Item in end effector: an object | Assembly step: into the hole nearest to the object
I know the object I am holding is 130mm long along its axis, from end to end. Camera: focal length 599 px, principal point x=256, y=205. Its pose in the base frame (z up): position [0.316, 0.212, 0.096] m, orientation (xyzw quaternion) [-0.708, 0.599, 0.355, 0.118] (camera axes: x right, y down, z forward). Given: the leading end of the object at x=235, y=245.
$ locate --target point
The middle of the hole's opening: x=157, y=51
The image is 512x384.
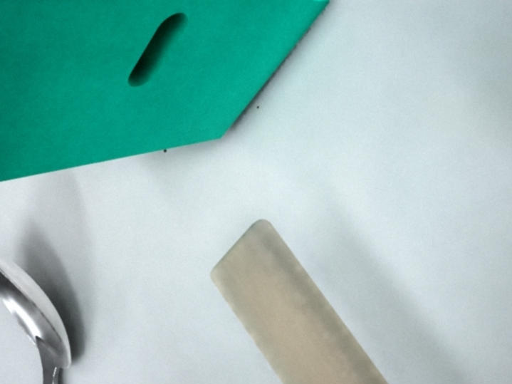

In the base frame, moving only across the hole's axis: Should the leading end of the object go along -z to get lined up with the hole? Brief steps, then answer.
Move right ≈ 7.3 mm, along [0.56, -0.46, -0.69]
Move farther from the camera ≈ -4.6 mm, along [-0.54, 0.43, -0.72]
z: 7.3 × -0.69 + -4.6 × -0.72 = -1.7 mm
Answer: yes

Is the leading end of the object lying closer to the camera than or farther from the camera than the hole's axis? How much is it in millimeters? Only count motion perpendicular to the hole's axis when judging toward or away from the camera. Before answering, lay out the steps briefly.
Leading end at x=235, y=245, hole at x=157, y=51
Gap along the axis ≈ 29.3 mm
Pushed straight in, it lands at x=127, y=92
Its miss has a component of 15.8 px farther from the camera
Scale that way ≈ 3.44 px/mm
Offset = 15.8 / 3.44 = 4.6 mm
Answer: 4.6 mm farther

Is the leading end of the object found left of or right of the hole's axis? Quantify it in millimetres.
7.3 mm left

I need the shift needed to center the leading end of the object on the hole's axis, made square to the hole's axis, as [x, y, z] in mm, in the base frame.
[6.6, -5.3, -1.7]

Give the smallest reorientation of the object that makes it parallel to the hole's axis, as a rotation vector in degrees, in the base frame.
[2, -2, -2]

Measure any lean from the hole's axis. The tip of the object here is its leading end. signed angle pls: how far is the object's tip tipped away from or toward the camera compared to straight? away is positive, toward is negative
+4°

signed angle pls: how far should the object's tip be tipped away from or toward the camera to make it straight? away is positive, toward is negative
-4°
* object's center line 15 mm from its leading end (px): x=297, y=333
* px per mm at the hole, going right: 6.8
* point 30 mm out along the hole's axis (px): x=276, y=213
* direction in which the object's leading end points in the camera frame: [-0.57, -0.77, 0.29]
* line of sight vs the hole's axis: 60 degrees
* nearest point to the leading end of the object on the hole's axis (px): x=273, y=209
